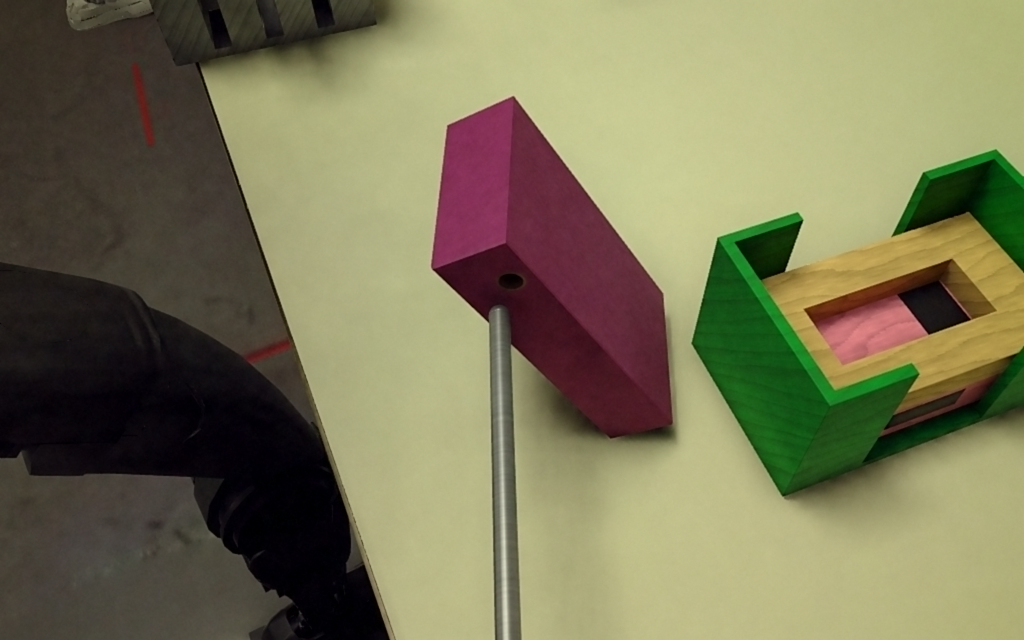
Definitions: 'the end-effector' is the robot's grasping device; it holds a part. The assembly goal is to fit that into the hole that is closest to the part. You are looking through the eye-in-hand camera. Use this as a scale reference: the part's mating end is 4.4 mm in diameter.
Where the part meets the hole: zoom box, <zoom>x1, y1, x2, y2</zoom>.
<zoom>370, 230, 600, 460</zoom>
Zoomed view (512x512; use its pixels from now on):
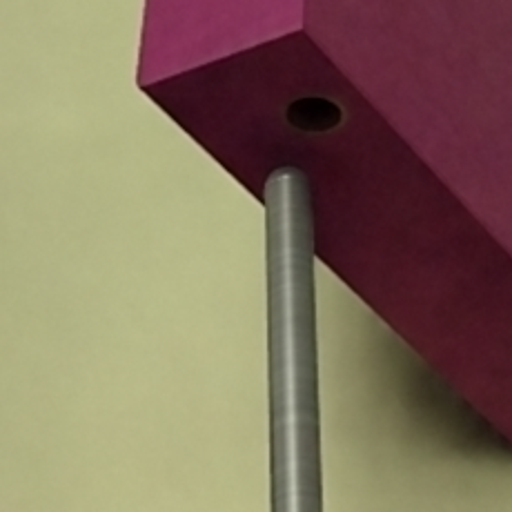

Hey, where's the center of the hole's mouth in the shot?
[313, 114]

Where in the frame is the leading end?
[287, 171]

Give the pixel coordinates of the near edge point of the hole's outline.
[314, 97]

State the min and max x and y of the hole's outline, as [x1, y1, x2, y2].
[285, 97, 341, 131]

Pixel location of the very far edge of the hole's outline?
[312, 131]

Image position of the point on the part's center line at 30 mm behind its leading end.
[295, 450]

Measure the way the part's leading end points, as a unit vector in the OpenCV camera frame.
[-0.03, -0.79, 0.61]

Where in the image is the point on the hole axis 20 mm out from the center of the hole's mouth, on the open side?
[304, 300]

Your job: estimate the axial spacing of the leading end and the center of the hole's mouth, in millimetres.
2 mm

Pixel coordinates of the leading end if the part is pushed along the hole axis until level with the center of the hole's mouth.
[288, 158]

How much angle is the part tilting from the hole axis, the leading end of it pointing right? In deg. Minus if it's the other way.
-4

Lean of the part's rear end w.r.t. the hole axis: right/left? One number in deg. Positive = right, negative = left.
4

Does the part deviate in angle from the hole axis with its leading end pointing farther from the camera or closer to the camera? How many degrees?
Farther, 2 degrees

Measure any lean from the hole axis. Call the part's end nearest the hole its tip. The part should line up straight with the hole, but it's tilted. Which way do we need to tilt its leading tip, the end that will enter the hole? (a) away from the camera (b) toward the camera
b

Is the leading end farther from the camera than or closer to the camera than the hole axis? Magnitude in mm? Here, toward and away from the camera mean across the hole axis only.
Farther, 7 mm

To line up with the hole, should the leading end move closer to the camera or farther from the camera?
Closer

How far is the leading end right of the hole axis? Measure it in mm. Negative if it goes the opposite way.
-2

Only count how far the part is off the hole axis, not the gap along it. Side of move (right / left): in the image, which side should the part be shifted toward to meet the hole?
Right

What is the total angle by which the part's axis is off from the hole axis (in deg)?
4 degrees
